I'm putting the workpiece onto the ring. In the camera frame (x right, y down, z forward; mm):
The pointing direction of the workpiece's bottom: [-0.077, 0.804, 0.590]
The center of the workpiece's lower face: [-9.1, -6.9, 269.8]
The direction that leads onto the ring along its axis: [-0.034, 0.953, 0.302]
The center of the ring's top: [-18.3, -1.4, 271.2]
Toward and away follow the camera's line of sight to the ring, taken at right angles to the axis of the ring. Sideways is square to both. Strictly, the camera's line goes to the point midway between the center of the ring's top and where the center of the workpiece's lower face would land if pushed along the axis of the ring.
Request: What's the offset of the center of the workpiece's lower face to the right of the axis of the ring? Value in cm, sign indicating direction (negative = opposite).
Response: +0.90
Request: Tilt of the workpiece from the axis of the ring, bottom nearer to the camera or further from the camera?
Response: further
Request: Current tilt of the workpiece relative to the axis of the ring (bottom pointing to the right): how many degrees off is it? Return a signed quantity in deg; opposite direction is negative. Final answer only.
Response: -2
